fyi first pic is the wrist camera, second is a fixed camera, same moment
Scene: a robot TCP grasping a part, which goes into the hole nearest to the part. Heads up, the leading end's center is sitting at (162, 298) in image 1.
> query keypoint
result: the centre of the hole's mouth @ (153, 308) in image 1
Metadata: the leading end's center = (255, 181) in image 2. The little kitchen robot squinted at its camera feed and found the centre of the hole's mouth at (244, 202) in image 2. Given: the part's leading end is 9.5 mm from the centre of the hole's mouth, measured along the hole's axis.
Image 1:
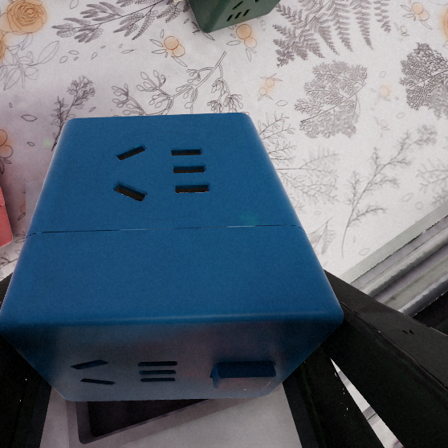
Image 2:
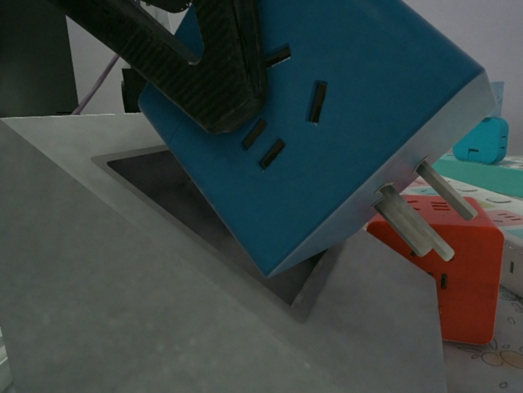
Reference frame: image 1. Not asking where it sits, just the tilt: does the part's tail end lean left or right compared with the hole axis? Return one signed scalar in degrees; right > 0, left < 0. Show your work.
Leading end at (162, 298)
50 mm back along its center line: (161, 210)
If it were straight, that would be at (160, 243)
The difference has a component of 2.2 px right
At about 4.16 px/mm, that's 2.2 / 4.16 = 0.5 mm
Its tail end leans asin(0.5 / 50) = 1° that way, so its leading end points left
So: 1
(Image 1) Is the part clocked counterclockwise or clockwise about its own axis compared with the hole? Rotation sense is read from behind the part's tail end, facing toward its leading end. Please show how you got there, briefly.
Across its leading end, its midline runs from (84, 300) to (239, 296)
Matched to the hole, that would run from (84, 319) to (233, 278)
So it's rolled about 13° clockwise
So: clockwise
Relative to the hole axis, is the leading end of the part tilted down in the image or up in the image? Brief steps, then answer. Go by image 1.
Leading end at (162, 298)
50 mm back along its center line: (161, 210)
If it were straight, that would be at (160, 243)
The difference has a component of 35.0 px up in the image
At about 3.86 px/mm, that's 35.0 / 3.86 = 9.1 mm
Its tail end leans asin(9.1 / 50) = 10° that way, so its leading end points down in the image
So: down
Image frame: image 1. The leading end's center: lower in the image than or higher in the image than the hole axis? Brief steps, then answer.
Leading end at (162, 298), hole at (153, 308)
Gap along the axis ≈ 9.5 mm
Pushed straight in, it lands at (162, 304)
Its miss has a component of 3.5 px up in the image
Scale that way ≈ 2.84 px/mm
Offset = 3.5 / 2.84 = 1.2 mm
So: higher
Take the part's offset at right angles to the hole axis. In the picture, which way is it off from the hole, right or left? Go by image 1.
right
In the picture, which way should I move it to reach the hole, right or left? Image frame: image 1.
left
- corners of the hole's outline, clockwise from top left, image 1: (62, 252), (202, 215), (271, 380), (79, 446)
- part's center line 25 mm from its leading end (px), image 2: (306, 120)
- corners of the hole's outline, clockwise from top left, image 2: (103, 162), (216, 140), (342, 229), (295, 309)
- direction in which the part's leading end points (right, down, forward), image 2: [-0.59, 0.67, 0.46]
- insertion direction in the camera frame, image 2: [-0.48, 0.79, 0.39]
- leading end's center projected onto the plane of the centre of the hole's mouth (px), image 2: (241, 205)
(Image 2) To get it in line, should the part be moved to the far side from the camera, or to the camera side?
To the far side from the camera, 3.6 mm.
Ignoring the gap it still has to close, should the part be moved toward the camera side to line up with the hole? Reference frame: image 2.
No
